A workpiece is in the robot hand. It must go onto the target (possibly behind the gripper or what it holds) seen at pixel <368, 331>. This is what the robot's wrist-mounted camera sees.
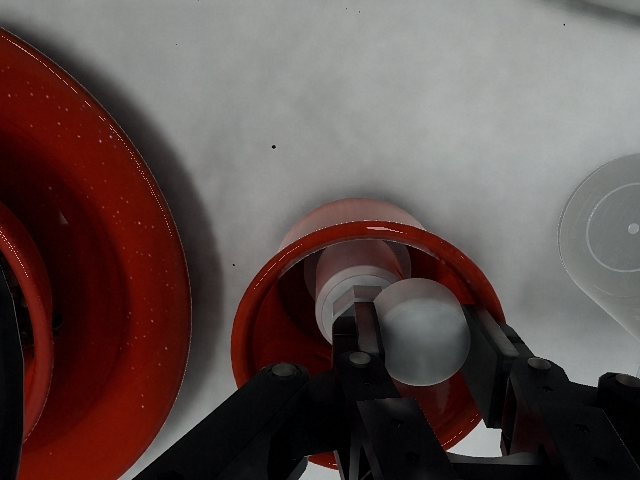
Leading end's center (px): [414, 323]
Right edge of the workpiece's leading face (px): [462, 311]
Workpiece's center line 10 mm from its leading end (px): [420, 337]
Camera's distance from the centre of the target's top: 17.8 cm
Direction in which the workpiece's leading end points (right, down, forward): [0.02, -0.28, 0.96]
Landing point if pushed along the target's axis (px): [411, 315]
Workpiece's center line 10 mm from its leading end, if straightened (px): [420, 336]
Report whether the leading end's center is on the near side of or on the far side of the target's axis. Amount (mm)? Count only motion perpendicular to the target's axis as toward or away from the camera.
1.9 mm to the near side
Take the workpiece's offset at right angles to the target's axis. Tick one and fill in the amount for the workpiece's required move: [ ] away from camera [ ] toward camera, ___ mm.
Away from camera, 1.9 mm
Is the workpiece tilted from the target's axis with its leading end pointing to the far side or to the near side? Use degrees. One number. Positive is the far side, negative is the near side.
-1
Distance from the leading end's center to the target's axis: 16.0 mm
